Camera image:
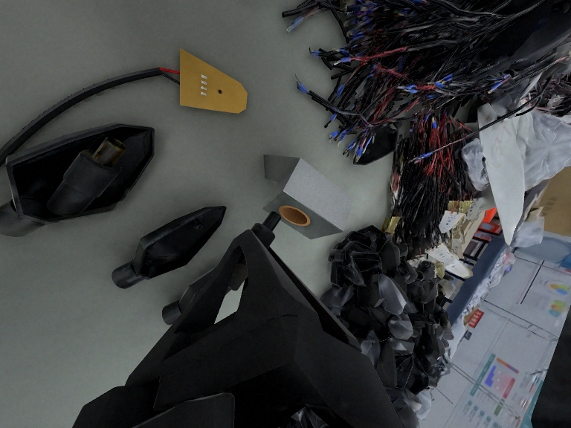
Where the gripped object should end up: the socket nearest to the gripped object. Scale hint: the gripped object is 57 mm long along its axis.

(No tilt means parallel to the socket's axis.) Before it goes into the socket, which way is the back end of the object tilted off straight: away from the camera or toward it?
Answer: The back end is tilted 5° away from the camera.
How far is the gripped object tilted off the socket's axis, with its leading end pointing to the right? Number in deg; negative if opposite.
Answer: 7
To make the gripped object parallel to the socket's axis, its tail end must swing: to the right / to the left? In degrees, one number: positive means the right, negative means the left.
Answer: 7
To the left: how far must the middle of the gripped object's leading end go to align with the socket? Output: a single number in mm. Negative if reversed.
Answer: -12.6
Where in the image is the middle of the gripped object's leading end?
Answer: (276, 214)
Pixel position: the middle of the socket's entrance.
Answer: (294, 216)
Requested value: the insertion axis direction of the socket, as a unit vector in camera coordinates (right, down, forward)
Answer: [0.40, -0.81, 0.43]
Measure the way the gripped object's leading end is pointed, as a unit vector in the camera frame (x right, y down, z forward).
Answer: [0.53, -0.78, 0.35]
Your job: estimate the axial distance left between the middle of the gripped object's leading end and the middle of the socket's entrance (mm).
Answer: 5.6 mm
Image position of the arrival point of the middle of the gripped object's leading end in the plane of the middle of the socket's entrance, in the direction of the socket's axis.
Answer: (279, 208)
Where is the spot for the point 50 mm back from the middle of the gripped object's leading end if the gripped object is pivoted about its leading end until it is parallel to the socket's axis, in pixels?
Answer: (242, 280)
